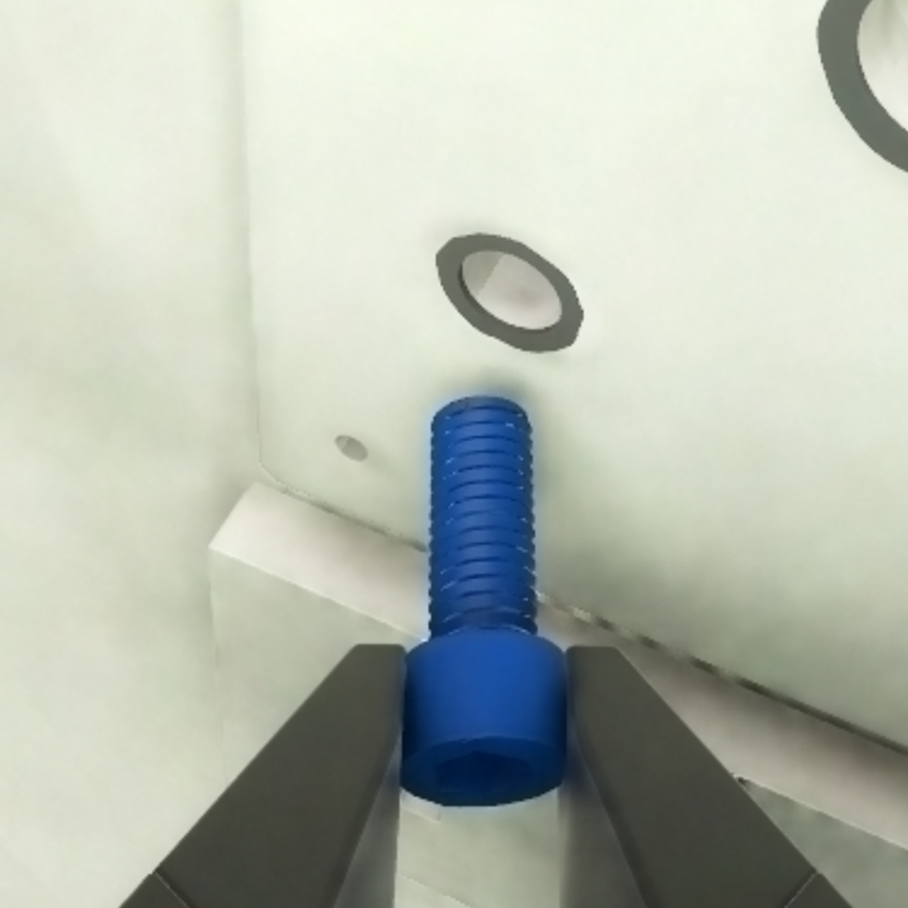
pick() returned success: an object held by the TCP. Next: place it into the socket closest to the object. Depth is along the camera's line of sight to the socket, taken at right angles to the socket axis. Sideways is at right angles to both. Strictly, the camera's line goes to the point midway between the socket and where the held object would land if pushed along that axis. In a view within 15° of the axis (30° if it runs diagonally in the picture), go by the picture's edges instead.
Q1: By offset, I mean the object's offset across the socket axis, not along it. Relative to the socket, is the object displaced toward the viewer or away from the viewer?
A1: Away from the viewer

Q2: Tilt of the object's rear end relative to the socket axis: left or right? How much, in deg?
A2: 27° right

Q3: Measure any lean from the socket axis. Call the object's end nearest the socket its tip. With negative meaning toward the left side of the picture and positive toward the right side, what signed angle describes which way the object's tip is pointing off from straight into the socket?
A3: -27°
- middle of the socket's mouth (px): [509, 293]
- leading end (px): [481, 422]
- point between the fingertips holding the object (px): [498, 680]
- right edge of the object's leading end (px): [529, 429]
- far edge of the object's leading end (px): [466, 447]
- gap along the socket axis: 5.4 mm
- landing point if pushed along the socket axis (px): [509, 374]
